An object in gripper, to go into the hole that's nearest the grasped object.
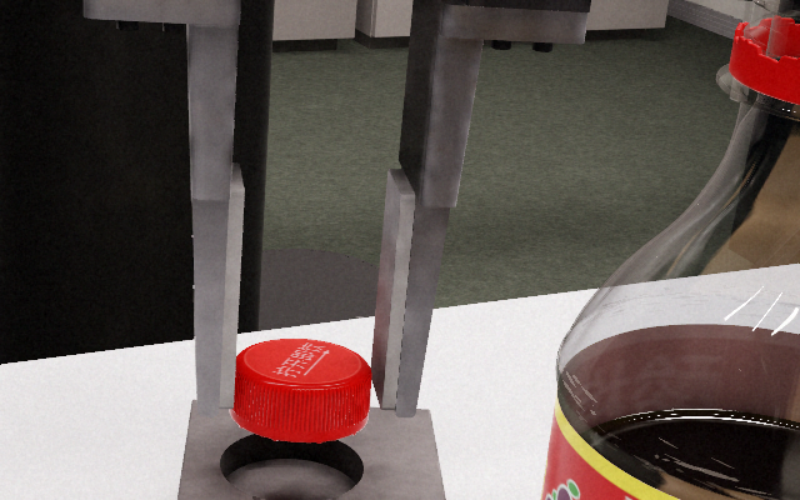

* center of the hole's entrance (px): (292, 464)
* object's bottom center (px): (299, 414)
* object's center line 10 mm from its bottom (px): (302, 371)
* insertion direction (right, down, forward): [-0.08, 0.93, 0.36]
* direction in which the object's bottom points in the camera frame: [-0.09, 0.95, 0.30]
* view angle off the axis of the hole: 60°
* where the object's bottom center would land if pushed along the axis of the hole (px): (295, 474)
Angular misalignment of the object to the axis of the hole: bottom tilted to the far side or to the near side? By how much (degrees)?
near side, 4°
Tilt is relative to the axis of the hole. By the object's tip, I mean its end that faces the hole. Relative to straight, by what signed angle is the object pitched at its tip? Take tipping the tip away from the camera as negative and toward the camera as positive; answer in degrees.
+4°
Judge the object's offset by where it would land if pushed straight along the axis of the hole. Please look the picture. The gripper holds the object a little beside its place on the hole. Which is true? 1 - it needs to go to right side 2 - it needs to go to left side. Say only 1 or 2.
2
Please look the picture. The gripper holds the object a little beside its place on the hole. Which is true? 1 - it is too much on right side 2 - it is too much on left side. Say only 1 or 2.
1
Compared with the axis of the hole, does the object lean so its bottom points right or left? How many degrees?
0°
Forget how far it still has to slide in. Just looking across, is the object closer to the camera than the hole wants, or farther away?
closer
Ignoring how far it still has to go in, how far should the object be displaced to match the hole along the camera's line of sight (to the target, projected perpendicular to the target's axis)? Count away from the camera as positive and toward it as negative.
+4.1 mm
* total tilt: 4°
